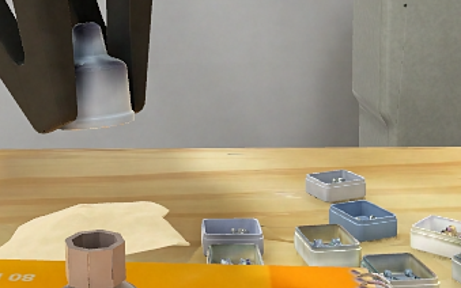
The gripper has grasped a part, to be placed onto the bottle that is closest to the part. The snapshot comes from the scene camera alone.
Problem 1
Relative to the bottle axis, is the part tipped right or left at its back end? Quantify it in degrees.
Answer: Left, 4°
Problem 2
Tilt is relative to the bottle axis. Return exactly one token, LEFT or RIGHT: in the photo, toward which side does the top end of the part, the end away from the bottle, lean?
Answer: LEFT
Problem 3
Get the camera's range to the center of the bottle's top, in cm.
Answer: 16.1 cm
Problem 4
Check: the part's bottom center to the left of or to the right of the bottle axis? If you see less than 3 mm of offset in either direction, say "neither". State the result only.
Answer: neither
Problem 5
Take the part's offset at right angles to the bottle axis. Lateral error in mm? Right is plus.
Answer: 1 mm
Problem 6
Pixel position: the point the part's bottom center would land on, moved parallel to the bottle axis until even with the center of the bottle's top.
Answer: (99, 226)
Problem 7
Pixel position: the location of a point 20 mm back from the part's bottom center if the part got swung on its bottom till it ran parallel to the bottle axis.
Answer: (93, 32)
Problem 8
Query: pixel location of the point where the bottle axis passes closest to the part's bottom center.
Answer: (91, 133)
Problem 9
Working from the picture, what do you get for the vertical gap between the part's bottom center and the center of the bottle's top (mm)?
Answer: 23 mm
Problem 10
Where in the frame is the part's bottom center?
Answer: (96, 124)
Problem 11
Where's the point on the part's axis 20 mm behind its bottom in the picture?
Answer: (86, 32)
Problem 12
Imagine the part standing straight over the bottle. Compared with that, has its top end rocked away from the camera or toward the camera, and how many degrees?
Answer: Away from the camera, 6 degrees.
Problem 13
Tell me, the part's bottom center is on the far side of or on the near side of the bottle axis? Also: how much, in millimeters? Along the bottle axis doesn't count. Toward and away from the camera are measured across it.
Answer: Far side, 9 mm
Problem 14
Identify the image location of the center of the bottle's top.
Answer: (94, 240)
